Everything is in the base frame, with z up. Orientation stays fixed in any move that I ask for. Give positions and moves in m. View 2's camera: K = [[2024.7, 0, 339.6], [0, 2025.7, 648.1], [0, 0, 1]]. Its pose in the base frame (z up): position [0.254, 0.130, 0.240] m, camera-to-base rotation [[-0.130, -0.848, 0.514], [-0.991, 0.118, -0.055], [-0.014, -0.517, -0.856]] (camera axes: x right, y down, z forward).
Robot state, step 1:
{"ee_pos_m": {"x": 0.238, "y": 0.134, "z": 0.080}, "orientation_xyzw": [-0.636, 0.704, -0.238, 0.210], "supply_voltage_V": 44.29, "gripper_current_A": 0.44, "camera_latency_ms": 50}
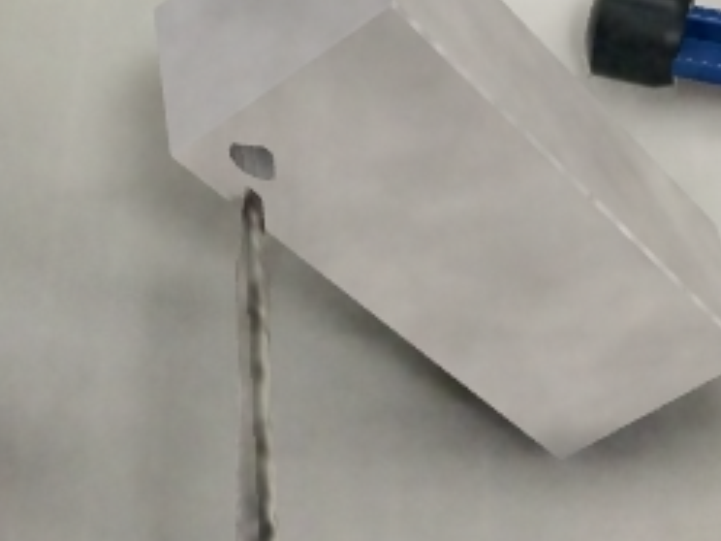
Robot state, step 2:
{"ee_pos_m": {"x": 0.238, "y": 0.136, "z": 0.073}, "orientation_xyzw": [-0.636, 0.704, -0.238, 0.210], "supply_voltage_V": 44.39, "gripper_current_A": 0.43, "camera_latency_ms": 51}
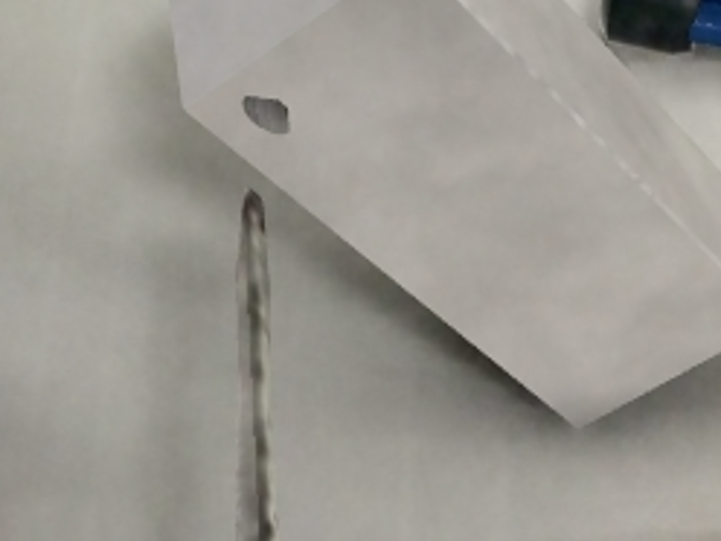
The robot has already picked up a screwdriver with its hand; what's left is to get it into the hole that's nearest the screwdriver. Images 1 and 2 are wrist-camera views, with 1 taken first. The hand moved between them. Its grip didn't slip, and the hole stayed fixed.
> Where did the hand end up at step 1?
{"x": 0.238, "y": 0.134, "z": 0.080}
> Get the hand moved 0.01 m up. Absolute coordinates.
{"x": 0.238, "y": 0.136, "z": 0.083}
